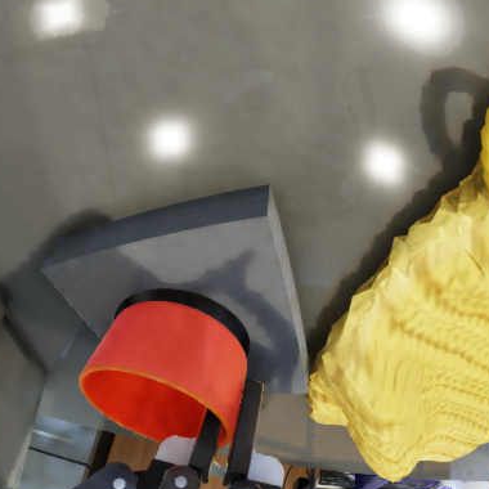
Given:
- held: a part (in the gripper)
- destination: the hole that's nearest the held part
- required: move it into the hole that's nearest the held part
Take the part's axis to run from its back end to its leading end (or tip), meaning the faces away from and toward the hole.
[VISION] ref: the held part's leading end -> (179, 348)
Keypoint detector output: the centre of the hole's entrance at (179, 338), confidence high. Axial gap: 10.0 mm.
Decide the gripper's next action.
Tilt the part's back end 5.9° to the right, pivoting on its leading end. Move the part 8 mm further from the camera. Then slide it straight in.
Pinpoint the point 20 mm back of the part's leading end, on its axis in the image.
(163, 387)
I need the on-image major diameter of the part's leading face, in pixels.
136 px
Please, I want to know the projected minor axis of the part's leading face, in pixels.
77 px
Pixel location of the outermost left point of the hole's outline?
(112, 319)
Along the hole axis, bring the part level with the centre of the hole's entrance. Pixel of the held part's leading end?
(185, 329)
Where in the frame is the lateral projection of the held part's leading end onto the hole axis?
(174, 356)
